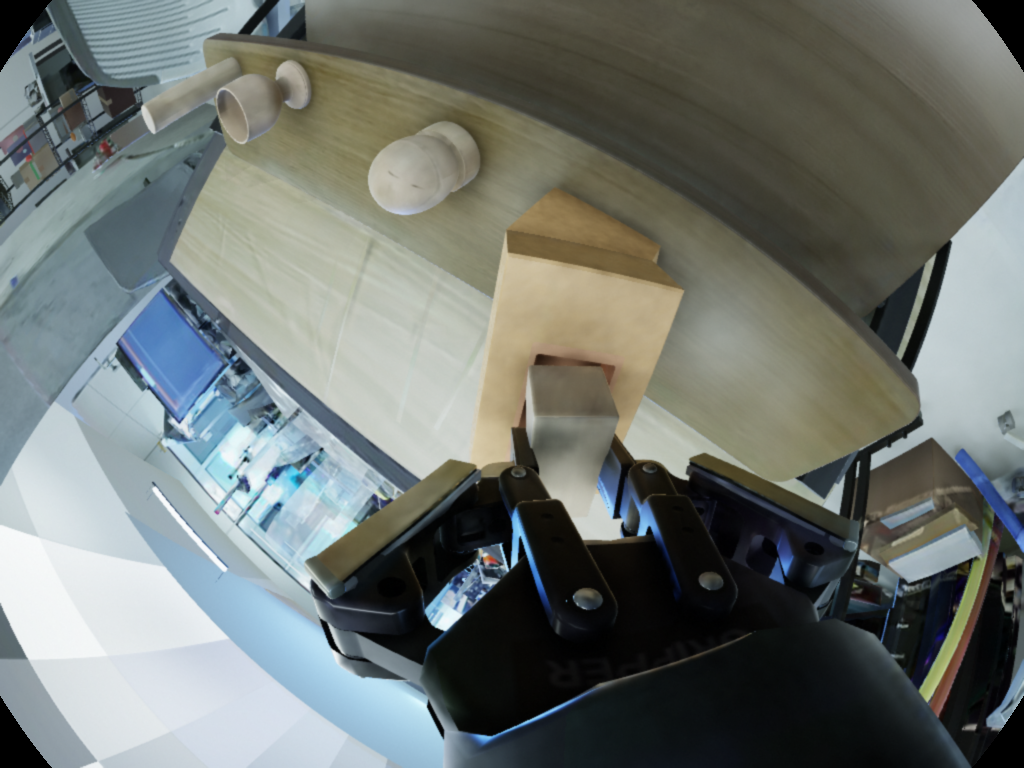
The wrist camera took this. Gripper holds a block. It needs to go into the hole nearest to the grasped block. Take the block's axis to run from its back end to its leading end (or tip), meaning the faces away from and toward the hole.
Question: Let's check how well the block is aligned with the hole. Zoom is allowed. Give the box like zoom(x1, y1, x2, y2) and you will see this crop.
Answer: zoom(450, 300, 680, 530)
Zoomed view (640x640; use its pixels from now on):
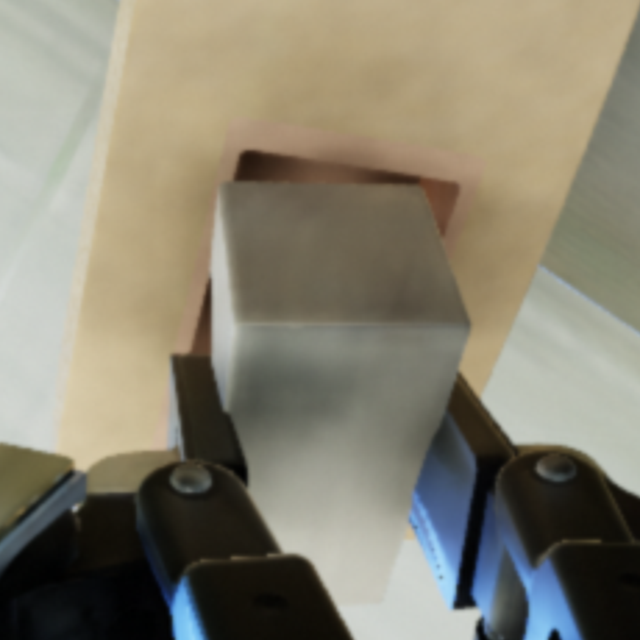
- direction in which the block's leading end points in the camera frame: [-0.05, -0.62, 0.78]
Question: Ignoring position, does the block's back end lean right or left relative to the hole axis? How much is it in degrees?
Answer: 0 degrees
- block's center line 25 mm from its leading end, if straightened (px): (315, 456)
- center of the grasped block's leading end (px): (295, 342)
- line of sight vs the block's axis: 45 degrees
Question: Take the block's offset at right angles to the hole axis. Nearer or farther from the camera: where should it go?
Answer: farther
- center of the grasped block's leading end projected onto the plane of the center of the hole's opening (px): (291, 317)
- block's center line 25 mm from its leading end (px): (317, 466)
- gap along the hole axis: 6.2 mm
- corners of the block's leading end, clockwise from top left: (217, 178), (424, 183), (355, 468), (188, 470)
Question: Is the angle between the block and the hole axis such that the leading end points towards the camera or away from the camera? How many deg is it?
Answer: towards, 5 degrees
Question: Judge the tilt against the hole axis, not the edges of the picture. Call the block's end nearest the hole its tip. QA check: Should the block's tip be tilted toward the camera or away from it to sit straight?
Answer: The tip should be tilted 5° away from the camera.
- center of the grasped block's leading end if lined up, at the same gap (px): (304, 365)
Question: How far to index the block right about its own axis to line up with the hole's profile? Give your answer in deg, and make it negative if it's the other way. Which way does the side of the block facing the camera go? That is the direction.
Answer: 8
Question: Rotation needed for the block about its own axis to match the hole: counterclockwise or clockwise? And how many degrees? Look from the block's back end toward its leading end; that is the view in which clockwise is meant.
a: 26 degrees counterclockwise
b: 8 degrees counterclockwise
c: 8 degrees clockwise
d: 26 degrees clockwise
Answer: c
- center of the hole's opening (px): (300, 341)
